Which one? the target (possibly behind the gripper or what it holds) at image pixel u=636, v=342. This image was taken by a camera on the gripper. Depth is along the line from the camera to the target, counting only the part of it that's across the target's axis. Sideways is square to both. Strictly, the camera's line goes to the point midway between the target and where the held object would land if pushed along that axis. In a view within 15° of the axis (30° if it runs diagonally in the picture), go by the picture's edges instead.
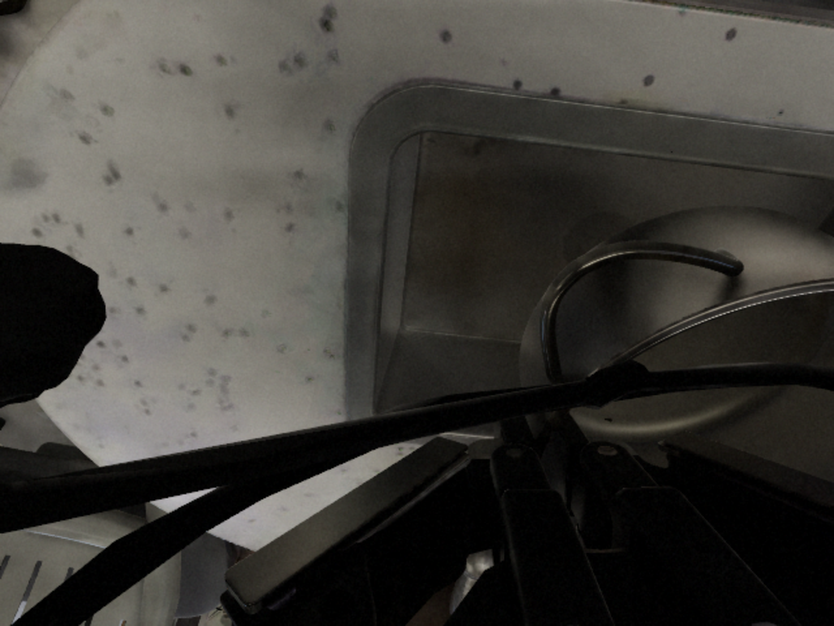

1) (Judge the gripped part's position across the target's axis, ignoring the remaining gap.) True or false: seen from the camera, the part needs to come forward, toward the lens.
False

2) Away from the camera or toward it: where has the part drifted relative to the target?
Toward it

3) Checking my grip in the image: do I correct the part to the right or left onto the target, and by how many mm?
Left, 11 mm

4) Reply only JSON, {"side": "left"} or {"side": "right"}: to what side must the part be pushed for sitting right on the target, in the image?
{"side": "left"}

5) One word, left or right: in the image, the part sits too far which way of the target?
right

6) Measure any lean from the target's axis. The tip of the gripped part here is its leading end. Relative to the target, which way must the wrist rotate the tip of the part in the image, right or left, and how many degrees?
Right, 4 degrees

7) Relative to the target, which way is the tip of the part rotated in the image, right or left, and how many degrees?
Left, 4 degrees

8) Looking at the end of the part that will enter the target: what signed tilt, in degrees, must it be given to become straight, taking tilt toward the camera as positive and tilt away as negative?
2°

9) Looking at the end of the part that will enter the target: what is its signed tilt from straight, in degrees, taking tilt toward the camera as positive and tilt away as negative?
-2°

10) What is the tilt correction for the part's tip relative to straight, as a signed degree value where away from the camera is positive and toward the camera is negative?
-2°
